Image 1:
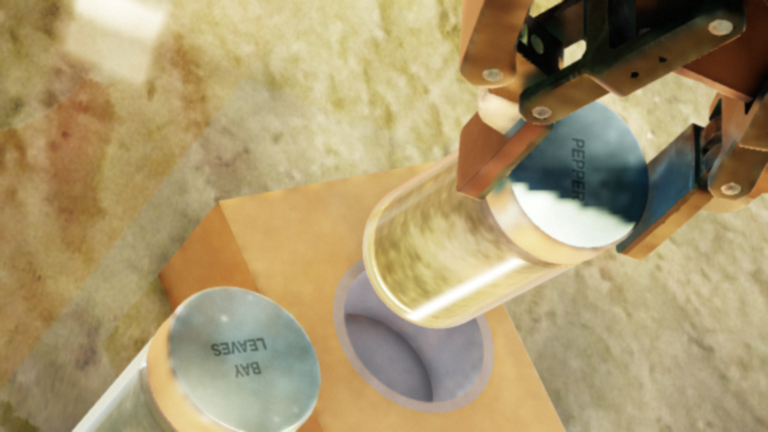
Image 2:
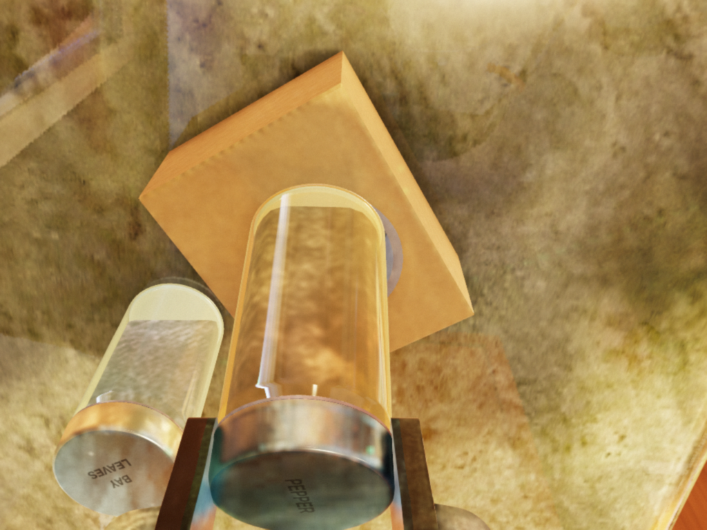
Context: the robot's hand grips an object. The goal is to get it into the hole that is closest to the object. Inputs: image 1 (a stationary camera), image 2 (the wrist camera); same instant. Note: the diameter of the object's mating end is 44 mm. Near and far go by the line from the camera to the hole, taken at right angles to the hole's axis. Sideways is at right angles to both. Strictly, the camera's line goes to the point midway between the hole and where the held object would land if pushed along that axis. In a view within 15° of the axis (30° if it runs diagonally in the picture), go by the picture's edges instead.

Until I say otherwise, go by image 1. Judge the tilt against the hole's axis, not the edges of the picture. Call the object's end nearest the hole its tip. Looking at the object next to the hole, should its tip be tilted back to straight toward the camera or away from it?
Its tip should be tilted back toward the camera.

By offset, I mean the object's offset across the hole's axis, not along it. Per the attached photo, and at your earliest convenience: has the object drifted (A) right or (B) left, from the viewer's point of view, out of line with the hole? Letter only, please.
B

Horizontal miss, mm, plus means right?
-13 mm

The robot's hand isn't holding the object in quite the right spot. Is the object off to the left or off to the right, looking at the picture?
It's off to the left.

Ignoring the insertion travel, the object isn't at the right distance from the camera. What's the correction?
Bring it closer to the camera.

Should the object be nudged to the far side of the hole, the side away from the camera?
No

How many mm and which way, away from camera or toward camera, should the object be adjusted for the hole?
13 mm toward the camera.
